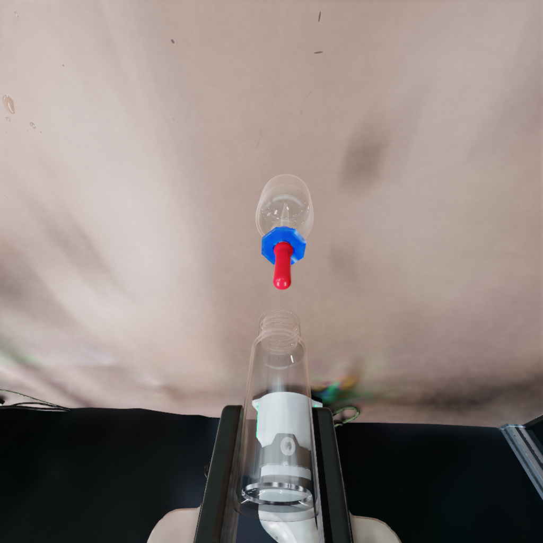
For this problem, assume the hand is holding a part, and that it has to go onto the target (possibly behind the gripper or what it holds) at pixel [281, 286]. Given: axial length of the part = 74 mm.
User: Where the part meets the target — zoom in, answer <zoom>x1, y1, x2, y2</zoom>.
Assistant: <zoom>230, 260, 390, 420</zoom>
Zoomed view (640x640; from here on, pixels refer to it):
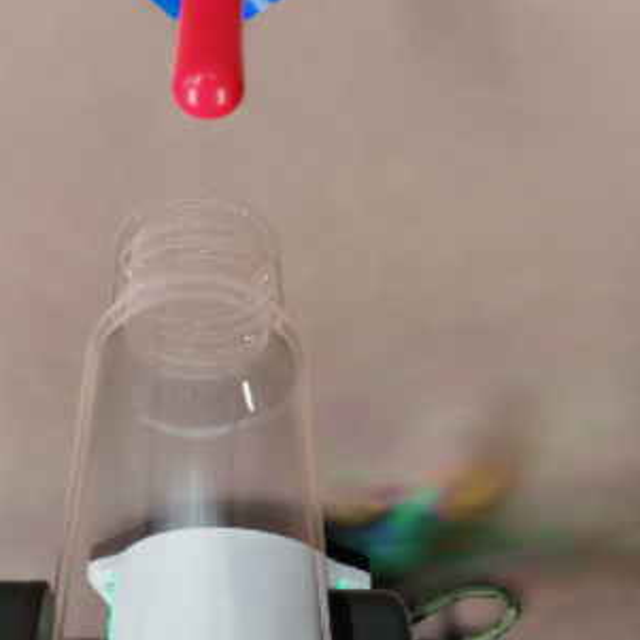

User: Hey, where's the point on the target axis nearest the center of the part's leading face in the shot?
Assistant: (199, 276)

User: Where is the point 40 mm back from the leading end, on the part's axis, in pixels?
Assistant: (192, 538)

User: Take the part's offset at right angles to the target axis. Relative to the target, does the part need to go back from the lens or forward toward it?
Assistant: Back from the lens, 6.2 mm.

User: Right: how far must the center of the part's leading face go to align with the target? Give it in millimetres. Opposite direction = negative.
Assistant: 0.4

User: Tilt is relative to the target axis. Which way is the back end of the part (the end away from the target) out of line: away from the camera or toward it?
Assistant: Toward it

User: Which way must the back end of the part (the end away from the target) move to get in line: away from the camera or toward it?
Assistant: Away from the camera

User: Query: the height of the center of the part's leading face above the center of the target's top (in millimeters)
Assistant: 34.4 mm

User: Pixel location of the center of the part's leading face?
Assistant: (197, 249)

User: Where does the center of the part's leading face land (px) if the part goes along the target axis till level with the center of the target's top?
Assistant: (206, 80)

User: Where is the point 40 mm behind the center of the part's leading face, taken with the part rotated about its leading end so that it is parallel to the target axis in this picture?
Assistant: (182, 558)

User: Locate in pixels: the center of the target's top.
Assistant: (207, 107)
